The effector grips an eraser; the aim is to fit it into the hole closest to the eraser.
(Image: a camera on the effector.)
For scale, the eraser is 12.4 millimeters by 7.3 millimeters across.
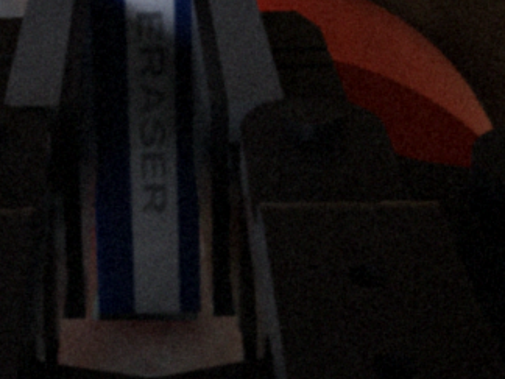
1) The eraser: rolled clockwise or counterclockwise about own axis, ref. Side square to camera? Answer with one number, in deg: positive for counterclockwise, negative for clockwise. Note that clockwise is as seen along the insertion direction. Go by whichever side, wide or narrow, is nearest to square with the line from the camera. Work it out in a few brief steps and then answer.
Across its leading end, its midline runs from (99, 297) to (199, 295)
Square to the camera, that would run from (99, 297) to (199, 295)
So it's rolled about 0°
Answer: 0

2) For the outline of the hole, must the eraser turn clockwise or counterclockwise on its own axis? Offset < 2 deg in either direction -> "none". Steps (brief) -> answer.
Across its leading end, its midline runs from (99, 297) to (199, 295)
Matched to the hole, that would run from (99, 295) to (199, 297)
So it's rolled about 4° counterclockwise
Answer: Clockwise

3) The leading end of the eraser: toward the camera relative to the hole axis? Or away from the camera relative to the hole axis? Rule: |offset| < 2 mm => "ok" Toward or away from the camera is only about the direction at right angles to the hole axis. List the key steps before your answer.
Leading end at (149, 296), hole at (146, 303)
Gap along the axis ≈ 3.3 mm
Pushed straight in, it lands at (150, 320)
Its miss has a component of 16.7 px toward the camera
Scale that way ≈ 4.09 px/mm
Offset = 16.7 / 4.09 = 4.1 mm
Answer: Toward

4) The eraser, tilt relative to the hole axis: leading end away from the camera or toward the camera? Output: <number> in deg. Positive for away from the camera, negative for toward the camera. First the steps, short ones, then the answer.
If it were straight, the eraser would be seen about 61° from end-on
It's seen about 52° from end-on
Its tail end leans 61 - 52 = 9° toward the camera, so its leading end points away from the camera
Answer: 9
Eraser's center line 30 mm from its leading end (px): (143, 82)
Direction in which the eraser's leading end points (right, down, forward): [0.04, 0.93, 0.37]
